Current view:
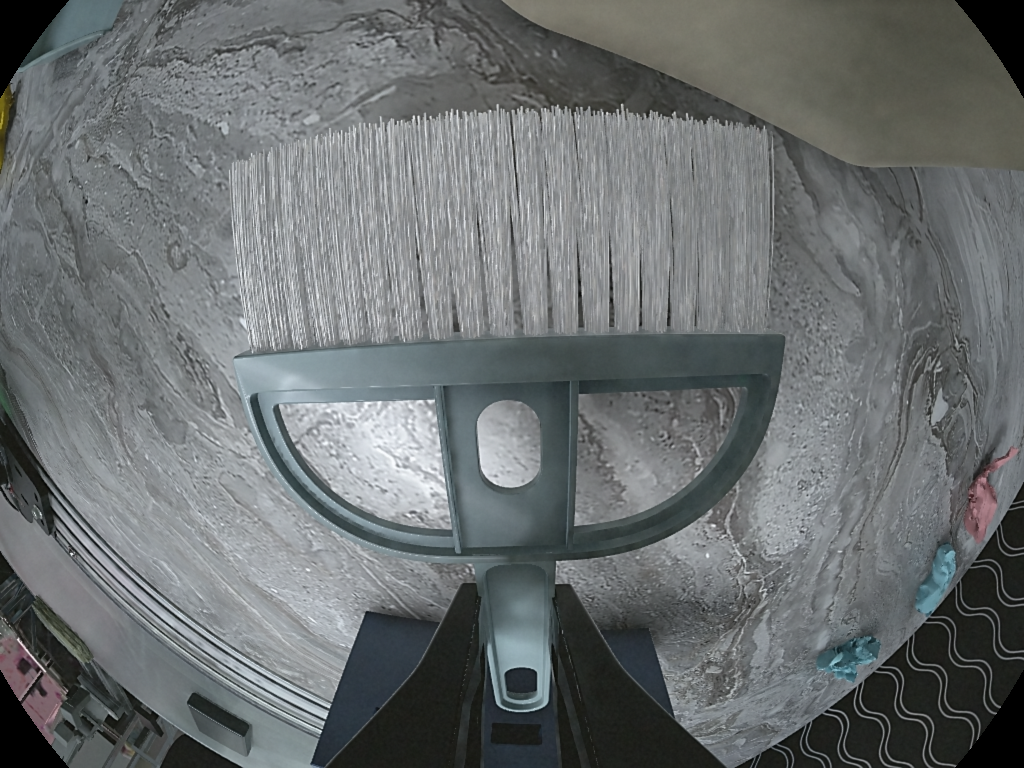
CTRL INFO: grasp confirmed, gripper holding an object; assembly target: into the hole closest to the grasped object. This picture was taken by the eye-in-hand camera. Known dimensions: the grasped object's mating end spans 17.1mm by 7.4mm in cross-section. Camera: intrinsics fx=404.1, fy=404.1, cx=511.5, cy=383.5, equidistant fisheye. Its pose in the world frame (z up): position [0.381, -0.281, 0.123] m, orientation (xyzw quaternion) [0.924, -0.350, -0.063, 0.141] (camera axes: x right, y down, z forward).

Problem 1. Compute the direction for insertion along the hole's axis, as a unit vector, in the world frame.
[-0.72, -0.70, 0.00]
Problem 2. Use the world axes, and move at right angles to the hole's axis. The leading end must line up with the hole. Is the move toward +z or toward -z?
+z
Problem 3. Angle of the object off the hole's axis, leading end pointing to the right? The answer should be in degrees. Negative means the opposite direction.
7
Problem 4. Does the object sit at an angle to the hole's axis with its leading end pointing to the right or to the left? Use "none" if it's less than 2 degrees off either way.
right
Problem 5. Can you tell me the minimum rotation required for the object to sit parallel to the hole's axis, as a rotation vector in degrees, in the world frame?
[-1, 1, -7]
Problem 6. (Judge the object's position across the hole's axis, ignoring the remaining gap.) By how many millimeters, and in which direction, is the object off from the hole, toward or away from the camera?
1.8 mm away from the camera
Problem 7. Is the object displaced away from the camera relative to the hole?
Yes
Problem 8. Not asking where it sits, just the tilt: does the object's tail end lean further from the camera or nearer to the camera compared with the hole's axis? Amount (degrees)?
nearer, 3 degrees
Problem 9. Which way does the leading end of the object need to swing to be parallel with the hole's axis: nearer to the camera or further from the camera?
nearer
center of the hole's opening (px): [516, 734]
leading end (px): [523, 703]
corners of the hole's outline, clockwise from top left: [491, 722], [541, 724], [542, 744], [490, 743]
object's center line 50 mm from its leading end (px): [516, 623]
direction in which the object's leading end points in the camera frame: [0.05, 0.94, 0.33]
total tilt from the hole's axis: 8 degrees
